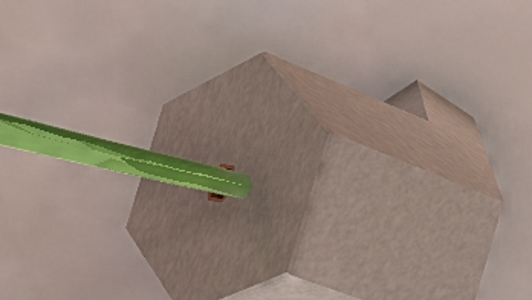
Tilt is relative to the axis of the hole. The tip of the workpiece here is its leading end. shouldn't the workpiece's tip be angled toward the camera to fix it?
yes

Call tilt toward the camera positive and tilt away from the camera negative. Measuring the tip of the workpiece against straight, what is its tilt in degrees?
-10°

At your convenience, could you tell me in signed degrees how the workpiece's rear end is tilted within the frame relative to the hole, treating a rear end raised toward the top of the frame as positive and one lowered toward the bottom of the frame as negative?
-4°

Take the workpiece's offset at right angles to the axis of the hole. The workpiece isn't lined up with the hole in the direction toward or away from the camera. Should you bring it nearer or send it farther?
Farther
